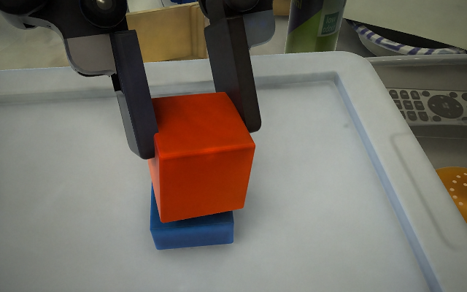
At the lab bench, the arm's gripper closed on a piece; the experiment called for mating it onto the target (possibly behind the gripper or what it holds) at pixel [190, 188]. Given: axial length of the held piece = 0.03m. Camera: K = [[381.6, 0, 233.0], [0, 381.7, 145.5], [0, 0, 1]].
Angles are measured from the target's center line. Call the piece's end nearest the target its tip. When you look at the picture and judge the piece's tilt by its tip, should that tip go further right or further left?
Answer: The tip should go further right.

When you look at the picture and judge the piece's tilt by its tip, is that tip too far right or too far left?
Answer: The tip is too far left.

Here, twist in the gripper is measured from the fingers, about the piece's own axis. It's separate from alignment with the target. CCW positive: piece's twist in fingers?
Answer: -8°

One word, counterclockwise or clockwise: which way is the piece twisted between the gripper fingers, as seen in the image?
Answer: clockwise

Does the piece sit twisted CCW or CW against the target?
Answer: It sits twisted 11° CCW.

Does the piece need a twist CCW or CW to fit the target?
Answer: It needs an 11° twist CW.

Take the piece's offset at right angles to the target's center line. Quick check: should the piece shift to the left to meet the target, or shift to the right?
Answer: It should shift to the left.

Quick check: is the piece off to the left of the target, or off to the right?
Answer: It's off to the right.

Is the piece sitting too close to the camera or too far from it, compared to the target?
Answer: Too close

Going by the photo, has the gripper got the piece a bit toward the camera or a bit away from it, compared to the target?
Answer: A bit toward the camera, 2.9 mm.

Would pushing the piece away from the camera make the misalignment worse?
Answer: No

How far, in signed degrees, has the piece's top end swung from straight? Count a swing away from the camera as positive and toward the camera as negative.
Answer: +7°

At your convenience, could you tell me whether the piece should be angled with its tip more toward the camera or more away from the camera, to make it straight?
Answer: Away
